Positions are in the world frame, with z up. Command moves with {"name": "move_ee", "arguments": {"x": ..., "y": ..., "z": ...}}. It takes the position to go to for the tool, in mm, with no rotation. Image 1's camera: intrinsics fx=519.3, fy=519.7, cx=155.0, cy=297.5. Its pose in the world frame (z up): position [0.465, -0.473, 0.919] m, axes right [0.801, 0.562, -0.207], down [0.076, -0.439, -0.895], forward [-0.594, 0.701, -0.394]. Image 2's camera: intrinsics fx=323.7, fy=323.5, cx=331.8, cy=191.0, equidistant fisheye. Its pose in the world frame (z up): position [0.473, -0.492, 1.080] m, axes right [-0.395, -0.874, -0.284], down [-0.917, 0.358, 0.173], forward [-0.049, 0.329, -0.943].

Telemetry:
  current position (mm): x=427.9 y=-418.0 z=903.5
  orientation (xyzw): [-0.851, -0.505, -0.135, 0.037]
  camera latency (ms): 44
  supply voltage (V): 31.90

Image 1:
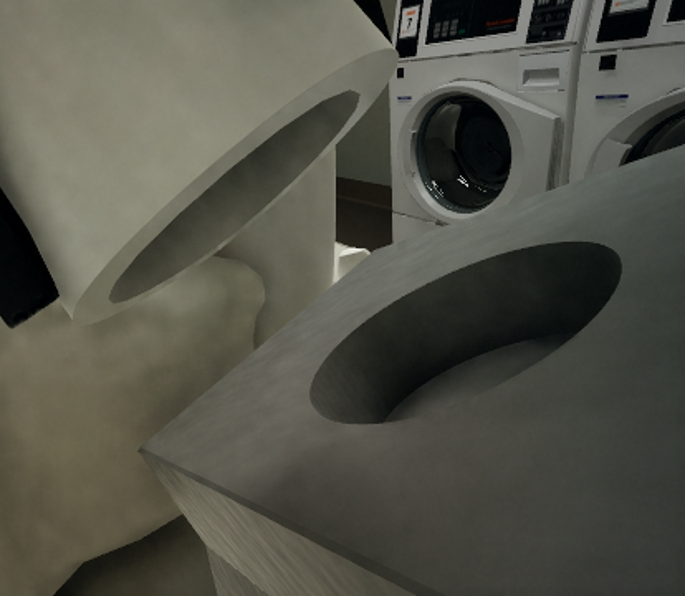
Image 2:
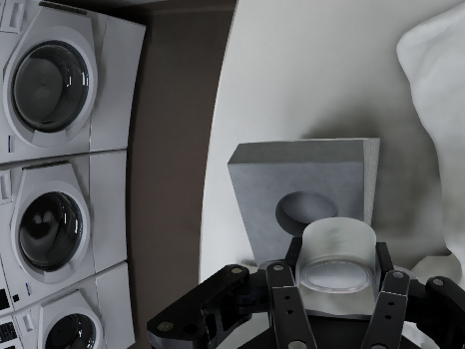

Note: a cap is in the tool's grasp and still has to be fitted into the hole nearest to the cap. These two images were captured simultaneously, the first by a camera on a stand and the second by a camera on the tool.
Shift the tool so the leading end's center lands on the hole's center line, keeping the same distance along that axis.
{"name": "move_ee", "arguments": {"x": 429.0, "y": -391.7, "z": 904.1}}
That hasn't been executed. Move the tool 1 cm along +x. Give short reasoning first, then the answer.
Now at x=427.9 y=-418.0 z=903.5
Move by x=10.0 y=0.0 z=0.0
x: 427.9 + 10.0 = 437.9
y: -418.0 + 0.0 = -418.0
z: 903.5 + 0.0 = 903.5
Final answer: {"name": "move_ee", "arguments": {"x": 437.9, "y": -418.0, "z": 903.5}}
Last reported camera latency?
44 ms
